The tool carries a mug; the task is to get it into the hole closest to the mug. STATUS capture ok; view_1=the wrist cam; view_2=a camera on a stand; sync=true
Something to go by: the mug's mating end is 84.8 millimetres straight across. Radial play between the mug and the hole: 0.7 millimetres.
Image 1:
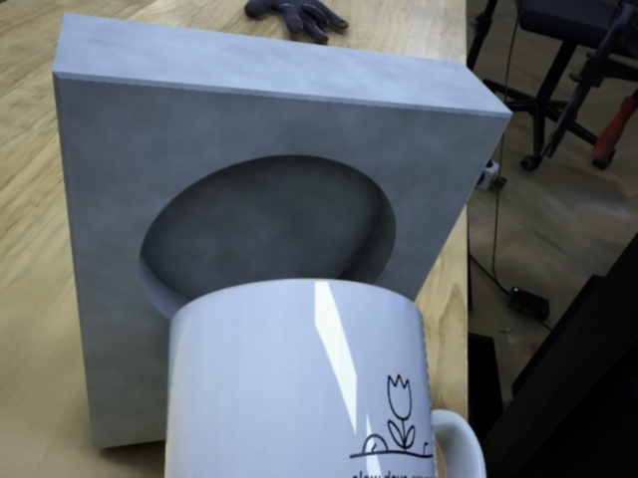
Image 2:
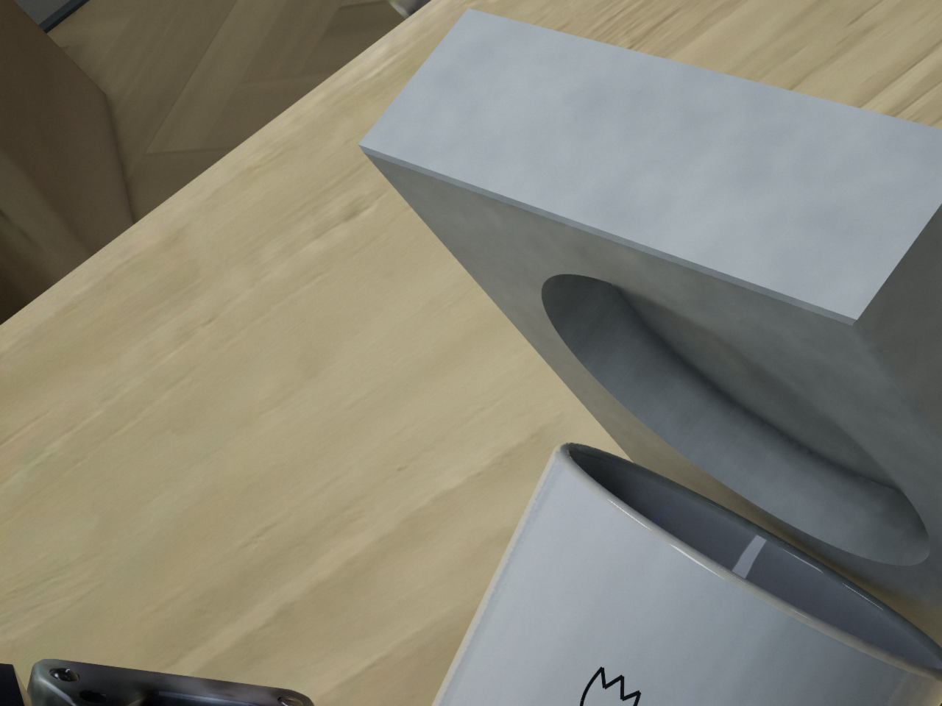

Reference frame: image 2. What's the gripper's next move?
Tilt the mug's back end 6° left and 19° to the near side, pivoting on its leading end. Shift the mug 1.80 cm left and 0.79 cm to the near side. Then slide it straight in.

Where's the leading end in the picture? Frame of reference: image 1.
[298, 328]

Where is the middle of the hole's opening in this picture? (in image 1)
[274, 261]

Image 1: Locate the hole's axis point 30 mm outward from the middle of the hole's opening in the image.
[295, 333]

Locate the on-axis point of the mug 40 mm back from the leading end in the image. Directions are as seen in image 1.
[301, 453]

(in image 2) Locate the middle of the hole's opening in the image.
[729, 423]

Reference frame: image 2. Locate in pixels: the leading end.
[757, 552]

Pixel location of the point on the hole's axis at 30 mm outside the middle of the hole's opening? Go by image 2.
[634, 552]

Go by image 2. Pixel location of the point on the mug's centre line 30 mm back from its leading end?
[679, 691]

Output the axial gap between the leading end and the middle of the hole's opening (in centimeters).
1.49 cm

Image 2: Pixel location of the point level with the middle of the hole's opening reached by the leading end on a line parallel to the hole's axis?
[803, 488]

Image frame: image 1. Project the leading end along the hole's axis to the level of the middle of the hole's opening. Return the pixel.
[288, 295]

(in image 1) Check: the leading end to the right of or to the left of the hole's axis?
right

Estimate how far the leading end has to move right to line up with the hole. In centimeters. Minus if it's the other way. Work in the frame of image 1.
-0.13
